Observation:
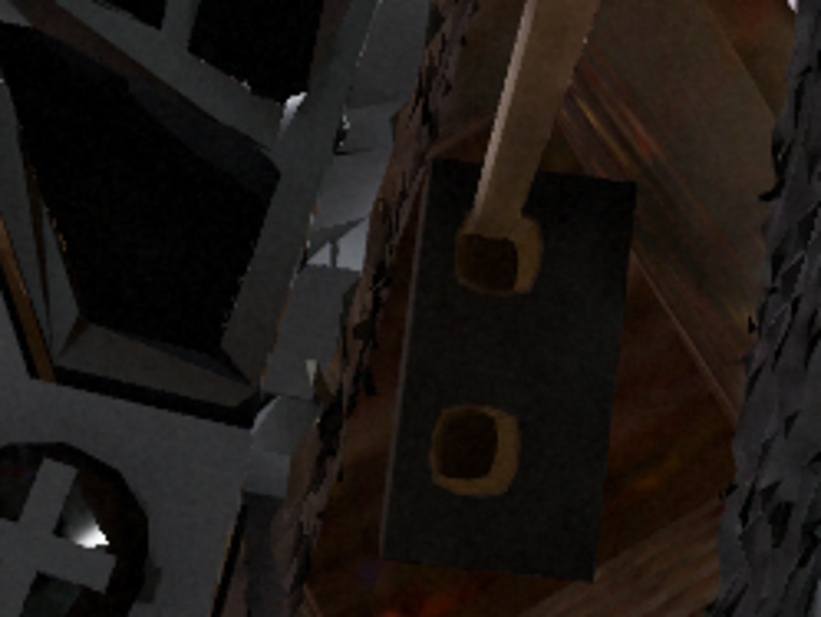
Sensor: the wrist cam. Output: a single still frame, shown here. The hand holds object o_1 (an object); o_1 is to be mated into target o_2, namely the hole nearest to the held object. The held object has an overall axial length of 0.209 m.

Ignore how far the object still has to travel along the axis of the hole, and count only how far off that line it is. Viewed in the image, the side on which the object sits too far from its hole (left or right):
Left
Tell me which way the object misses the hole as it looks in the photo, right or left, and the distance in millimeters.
Left, 1 millimeter
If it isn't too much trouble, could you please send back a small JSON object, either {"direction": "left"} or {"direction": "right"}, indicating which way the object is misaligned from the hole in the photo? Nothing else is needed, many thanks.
{"direction": "left"}
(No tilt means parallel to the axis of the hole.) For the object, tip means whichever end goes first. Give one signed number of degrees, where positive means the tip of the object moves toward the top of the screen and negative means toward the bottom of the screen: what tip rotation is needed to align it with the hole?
10
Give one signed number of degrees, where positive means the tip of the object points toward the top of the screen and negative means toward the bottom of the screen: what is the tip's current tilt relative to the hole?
-10
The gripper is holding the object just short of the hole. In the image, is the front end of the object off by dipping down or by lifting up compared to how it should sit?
down
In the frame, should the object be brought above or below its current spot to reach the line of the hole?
Below
